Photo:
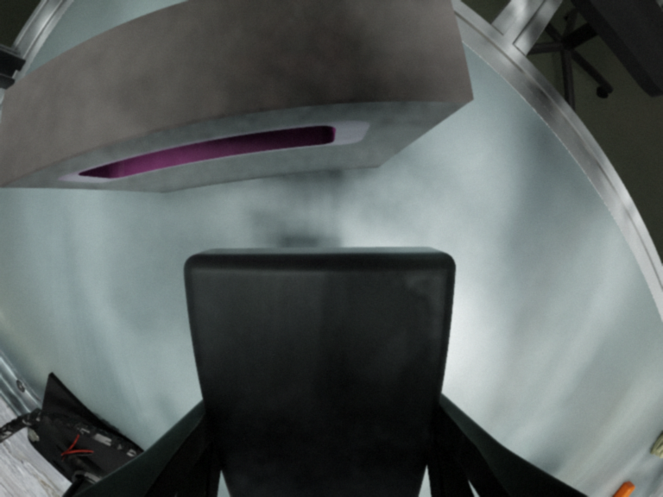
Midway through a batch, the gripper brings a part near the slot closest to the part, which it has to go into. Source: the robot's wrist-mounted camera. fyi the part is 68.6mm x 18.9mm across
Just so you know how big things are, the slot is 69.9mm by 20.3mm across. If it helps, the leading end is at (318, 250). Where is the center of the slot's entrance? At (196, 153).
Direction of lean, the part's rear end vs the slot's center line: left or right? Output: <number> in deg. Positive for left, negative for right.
5
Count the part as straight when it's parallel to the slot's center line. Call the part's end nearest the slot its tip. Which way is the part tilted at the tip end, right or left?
Right
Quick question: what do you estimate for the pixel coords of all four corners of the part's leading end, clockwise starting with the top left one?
(181, 255), (206, 247), (433, 245), (457, 253)
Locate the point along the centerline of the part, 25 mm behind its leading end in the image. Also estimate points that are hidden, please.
(320, 341)
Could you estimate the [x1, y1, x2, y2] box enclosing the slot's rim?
[72, 124, 336, 178]
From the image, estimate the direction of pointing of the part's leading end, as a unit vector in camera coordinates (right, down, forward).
[-0.01, -0.99, -0.13]
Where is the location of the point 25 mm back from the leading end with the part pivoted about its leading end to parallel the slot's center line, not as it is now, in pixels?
(327, 340)
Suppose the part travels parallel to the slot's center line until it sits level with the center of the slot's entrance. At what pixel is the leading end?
(308, 141)
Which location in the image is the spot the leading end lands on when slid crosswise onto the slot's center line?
(207, 262)
